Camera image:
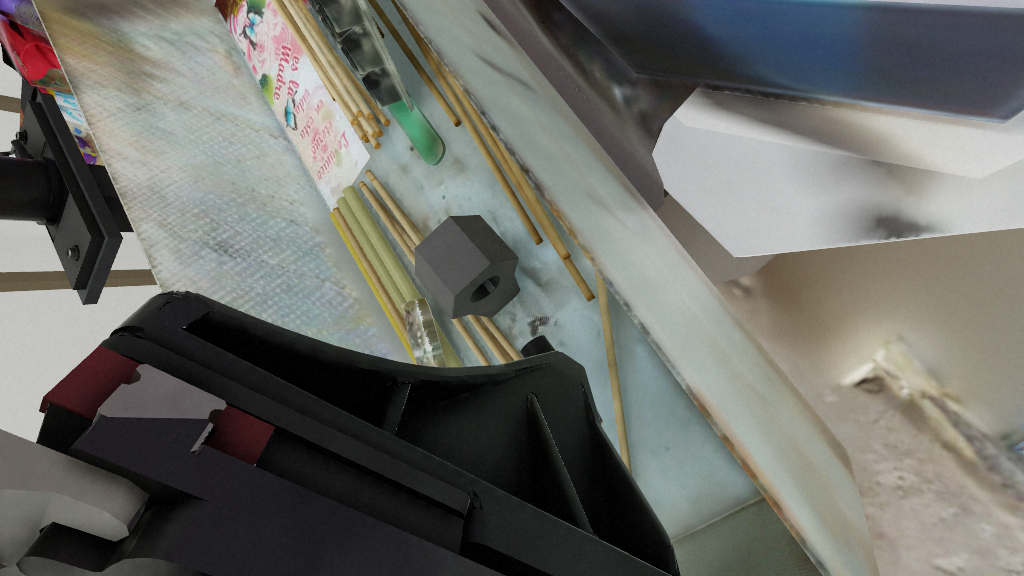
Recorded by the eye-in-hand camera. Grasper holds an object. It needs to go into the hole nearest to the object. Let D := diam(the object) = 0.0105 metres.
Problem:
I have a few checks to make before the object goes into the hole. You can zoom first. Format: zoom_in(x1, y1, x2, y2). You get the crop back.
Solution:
zoom_in(430, 230, 570, 370)
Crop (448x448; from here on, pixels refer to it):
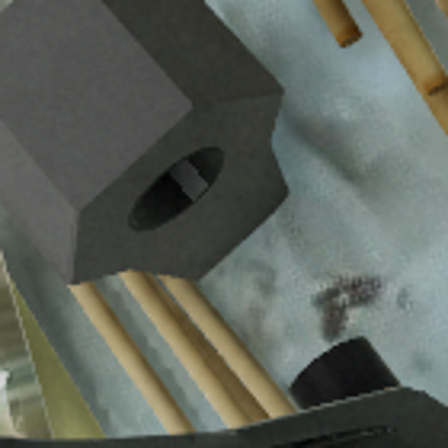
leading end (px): (329, 369)
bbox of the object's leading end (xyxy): [288, 336, 369, 401]
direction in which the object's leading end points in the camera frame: [-0.54, -0.72, 0.44]
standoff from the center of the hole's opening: 28 mm
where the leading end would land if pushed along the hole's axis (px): (166, 179)

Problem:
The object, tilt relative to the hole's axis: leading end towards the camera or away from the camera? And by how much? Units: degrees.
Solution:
away, 6 degrees

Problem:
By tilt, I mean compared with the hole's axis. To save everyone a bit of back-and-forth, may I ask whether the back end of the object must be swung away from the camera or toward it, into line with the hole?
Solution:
Away

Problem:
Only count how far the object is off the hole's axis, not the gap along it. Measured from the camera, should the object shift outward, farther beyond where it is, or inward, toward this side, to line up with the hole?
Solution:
Outward

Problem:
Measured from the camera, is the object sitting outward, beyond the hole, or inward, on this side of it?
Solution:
Inward
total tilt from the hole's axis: 7 degrees
